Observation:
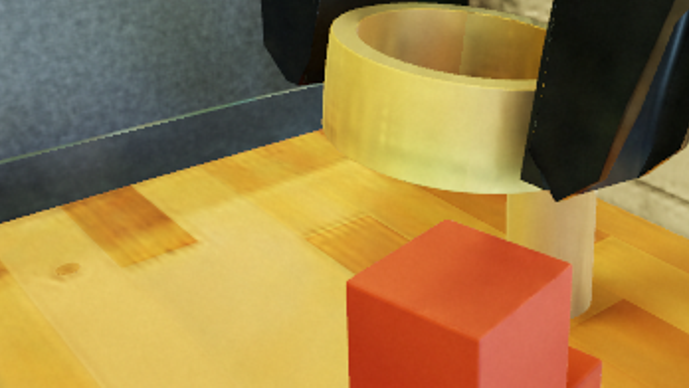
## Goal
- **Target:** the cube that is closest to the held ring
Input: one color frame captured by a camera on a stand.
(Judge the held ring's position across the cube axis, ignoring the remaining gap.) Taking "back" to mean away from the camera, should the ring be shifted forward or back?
back

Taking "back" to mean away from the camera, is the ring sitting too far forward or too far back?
too far forward
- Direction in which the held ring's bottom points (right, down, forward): [-0.14, 0.93, 0.33]
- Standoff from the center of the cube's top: 32 mm
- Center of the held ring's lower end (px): (459, 134)
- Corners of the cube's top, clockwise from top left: (342, 280), (446, 215), (575, 260), (479, 339)
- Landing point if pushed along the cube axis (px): (459, 316)

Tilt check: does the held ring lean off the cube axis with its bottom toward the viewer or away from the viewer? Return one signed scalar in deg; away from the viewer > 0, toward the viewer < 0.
-1
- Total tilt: 8 deg
